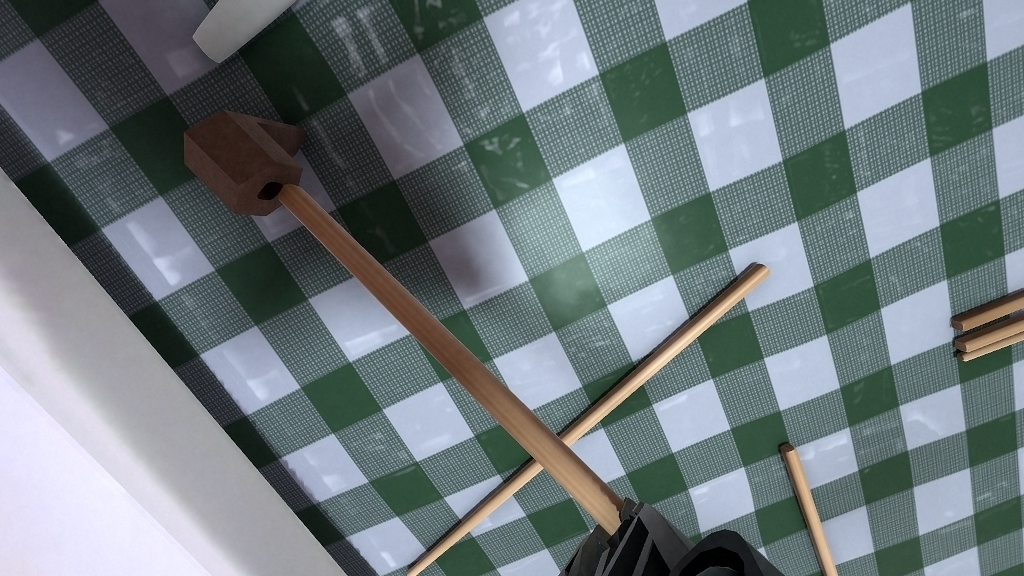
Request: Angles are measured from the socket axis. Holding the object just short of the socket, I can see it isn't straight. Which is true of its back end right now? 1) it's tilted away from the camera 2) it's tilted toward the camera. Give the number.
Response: 2

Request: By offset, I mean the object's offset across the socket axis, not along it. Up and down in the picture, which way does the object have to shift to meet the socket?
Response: Down

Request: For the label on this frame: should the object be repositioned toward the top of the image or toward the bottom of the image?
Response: Bottom
